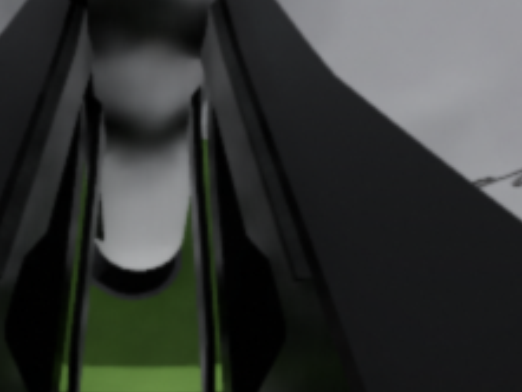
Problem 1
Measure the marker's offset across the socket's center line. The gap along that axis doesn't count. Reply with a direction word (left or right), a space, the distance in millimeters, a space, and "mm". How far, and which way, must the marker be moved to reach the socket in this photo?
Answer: left 1.5 mm
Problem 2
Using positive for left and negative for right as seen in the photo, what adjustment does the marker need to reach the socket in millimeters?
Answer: +1.5 mm
